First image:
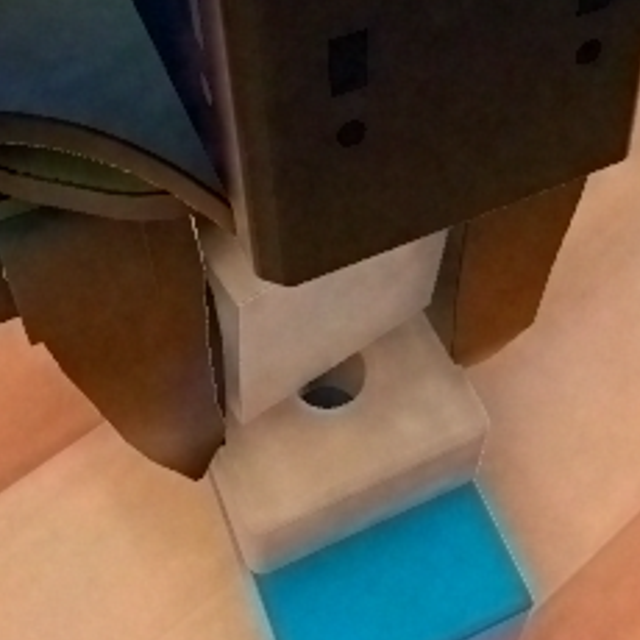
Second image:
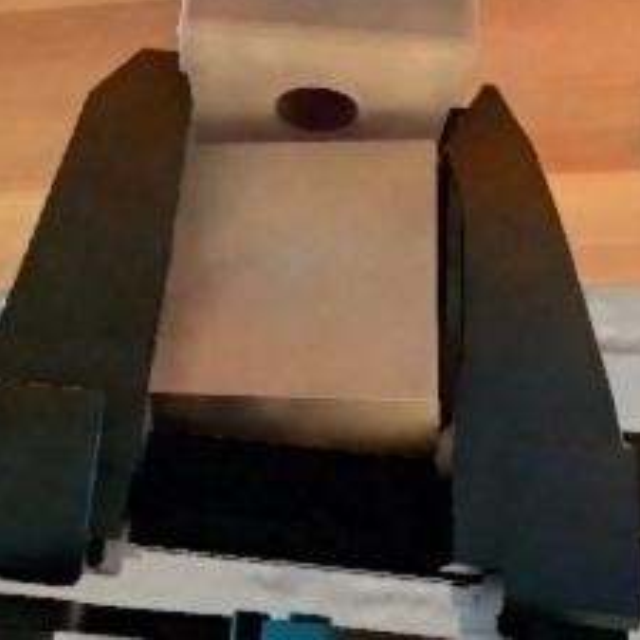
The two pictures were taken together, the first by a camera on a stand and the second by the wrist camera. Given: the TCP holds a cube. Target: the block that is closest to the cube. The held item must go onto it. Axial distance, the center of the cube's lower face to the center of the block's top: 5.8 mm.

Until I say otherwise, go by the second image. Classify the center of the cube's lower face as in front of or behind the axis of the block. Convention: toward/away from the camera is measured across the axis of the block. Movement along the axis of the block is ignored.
behind

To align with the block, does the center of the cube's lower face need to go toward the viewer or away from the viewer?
toward
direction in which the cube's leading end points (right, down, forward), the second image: [0.12, -0.80, 0.58]
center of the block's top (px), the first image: (325,365)
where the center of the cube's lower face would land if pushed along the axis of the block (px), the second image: (311,170)
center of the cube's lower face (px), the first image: (285,259)
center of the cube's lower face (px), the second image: (308,214)
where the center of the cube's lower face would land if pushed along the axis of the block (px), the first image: (285,285)
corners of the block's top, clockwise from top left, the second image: (175,23), (483,49), (434,194), (182,170)
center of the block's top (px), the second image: (316,116)
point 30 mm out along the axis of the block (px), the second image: (297,380)

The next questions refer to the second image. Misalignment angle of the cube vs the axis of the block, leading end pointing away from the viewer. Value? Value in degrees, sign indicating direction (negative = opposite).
4

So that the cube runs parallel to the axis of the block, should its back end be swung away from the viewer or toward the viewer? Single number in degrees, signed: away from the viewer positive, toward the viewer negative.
4

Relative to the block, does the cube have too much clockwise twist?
No.
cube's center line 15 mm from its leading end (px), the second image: (300,332)
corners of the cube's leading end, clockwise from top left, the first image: (117,229), (321,121), (454,289), (241,426)
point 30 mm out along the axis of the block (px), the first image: (329,221)

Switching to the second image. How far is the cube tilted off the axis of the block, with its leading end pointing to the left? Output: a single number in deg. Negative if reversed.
0
